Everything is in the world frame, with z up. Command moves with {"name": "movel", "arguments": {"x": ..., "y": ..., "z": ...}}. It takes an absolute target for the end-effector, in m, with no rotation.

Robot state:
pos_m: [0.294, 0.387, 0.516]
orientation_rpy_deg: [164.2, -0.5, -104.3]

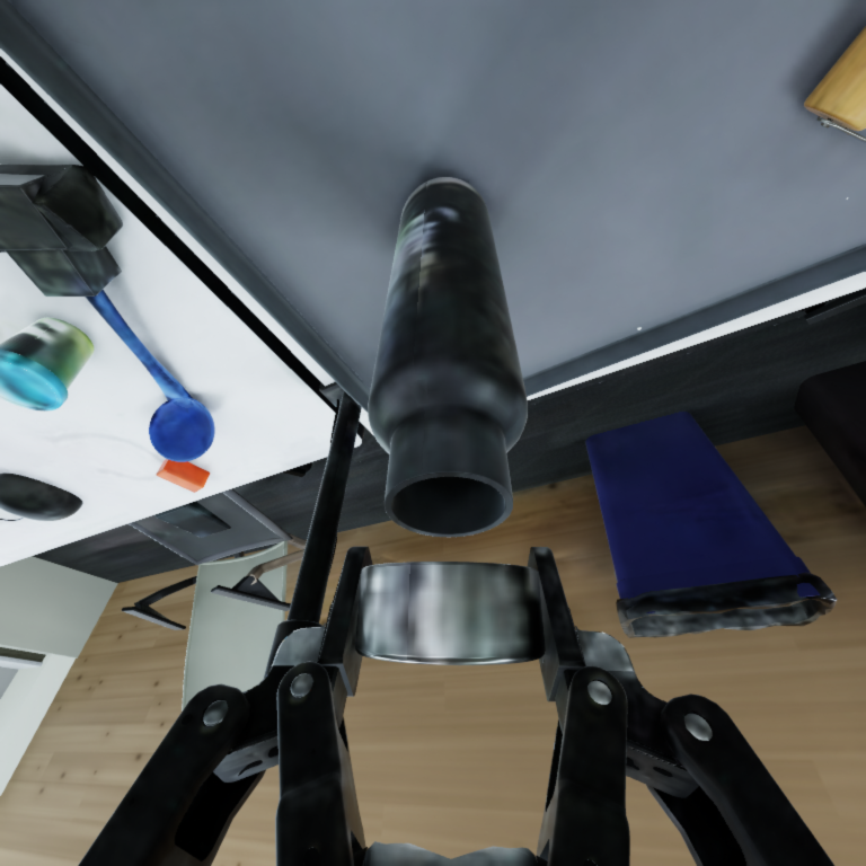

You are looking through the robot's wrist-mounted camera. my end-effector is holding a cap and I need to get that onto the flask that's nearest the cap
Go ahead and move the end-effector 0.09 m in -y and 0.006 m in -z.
{"name": "movel", "arguments": {"x": 0.294, "y": 0.297, "z": 0.510}}
